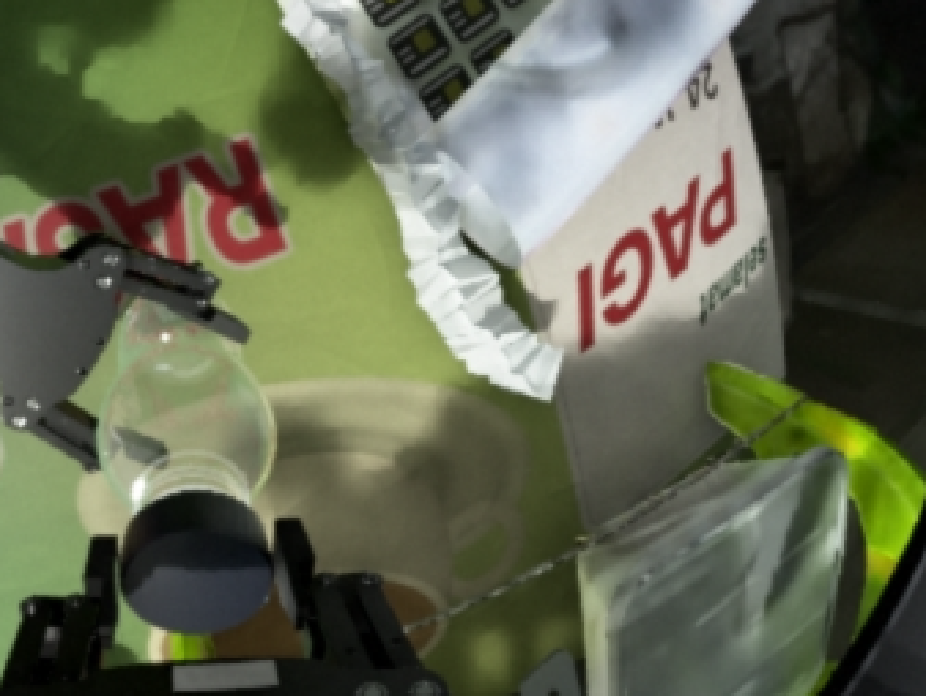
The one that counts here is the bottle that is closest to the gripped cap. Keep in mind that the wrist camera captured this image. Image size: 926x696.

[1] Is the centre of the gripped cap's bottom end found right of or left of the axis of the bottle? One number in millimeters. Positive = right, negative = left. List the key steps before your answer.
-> Leading end at (194,546), bottle at (194,534)
Gap along the axis ≈ 6.6 mm
Pushed straight on, it lands at (193,534)
Its miss has a component of 0.9 px left
Scale that way ≈ 3.51 px/mm
Offset = 0.9 / 3.51 = 0.3 mm
Answer: -0.3

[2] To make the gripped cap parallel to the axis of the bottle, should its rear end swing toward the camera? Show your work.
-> If it were straight, the gripped cap would be seen about 34° from end-on
It's seen about 39° from end-on
Its rear end leans 39 - 34 = 5° away from the camera, so its leading end points toward the camera
Answer: yes

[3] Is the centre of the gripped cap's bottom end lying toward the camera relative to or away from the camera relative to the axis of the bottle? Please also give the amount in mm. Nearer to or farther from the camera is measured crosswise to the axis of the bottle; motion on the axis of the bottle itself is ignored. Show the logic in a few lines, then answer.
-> Leading end at (194,546), bottle at (194,534)
Gap along the axis ≈ 6.6 mm
Pushed straight on, it lands at (193,534)
Its miss has a component of 0.6 px toward the camera
Scale that way ≈ 2.78 px/mm
Offset = 0.6 / 2.78 = 0.2 mm
Answer: 0.2 mm toward

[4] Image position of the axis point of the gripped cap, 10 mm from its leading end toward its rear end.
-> (196,568)

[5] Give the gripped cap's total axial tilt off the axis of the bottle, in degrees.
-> 5
